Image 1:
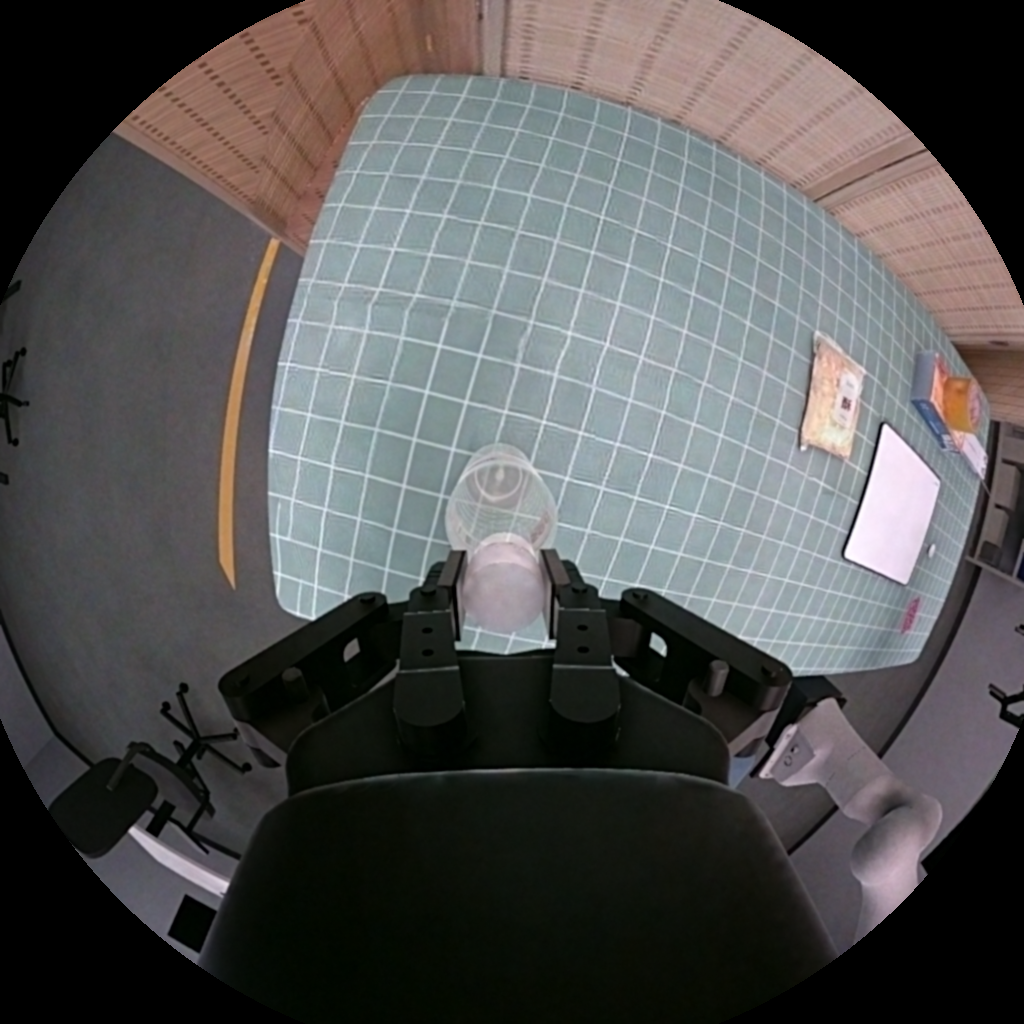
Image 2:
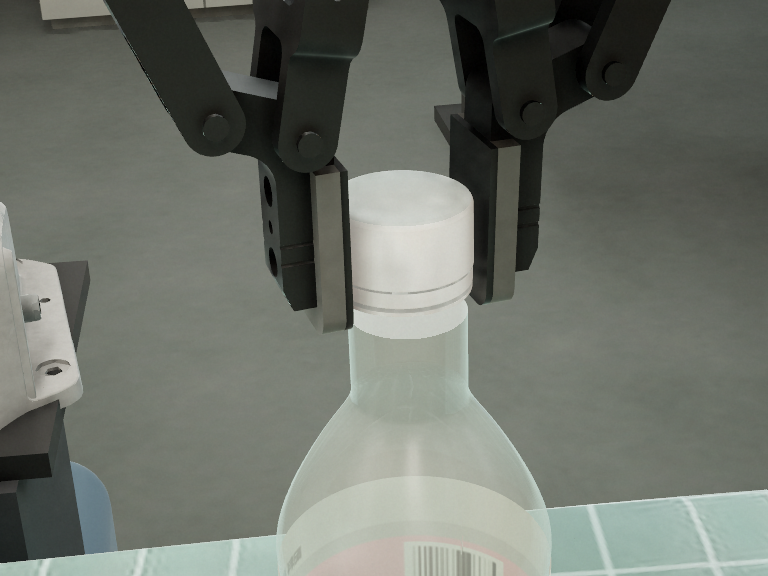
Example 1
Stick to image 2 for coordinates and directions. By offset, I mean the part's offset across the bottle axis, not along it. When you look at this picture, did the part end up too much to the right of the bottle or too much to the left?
left
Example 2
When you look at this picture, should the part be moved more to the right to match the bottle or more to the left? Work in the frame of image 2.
right
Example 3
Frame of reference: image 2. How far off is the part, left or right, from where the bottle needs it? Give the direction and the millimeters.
1.1 mm left
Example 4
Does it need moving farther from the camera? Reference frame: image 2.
No.
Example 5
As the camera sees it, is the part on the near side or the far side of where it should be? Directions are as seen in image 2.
the far side
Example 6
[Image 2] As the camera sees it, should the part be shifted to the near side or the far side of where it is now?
the near side
